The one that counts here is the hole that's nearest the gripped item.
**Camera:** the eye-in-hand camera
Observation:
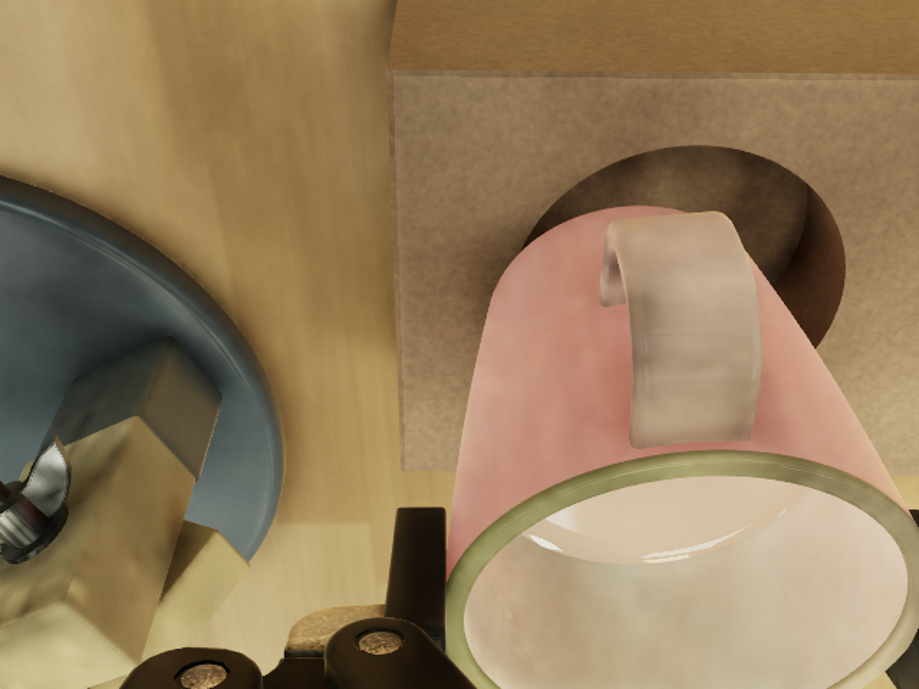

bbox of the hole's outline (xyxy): [510, 145, 845, 422]
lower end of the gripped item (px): [623, 315]
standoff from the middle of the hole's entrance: 1.9 mm
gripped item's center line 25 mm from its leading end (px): [641, 411]
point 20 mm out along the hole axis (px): [694, 363]
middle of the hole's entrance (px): [675, 296]
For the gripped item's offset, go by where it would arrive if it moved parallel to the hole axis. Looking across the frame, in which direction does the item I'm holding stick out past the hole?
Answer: To the left.
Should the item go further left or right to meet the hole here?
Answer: right
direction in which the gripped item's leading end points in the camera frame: [-0.01, -0.66, 0.75]
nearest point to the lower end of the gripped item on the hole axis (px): [677, 302]
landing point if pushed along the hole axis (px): [621, 309]
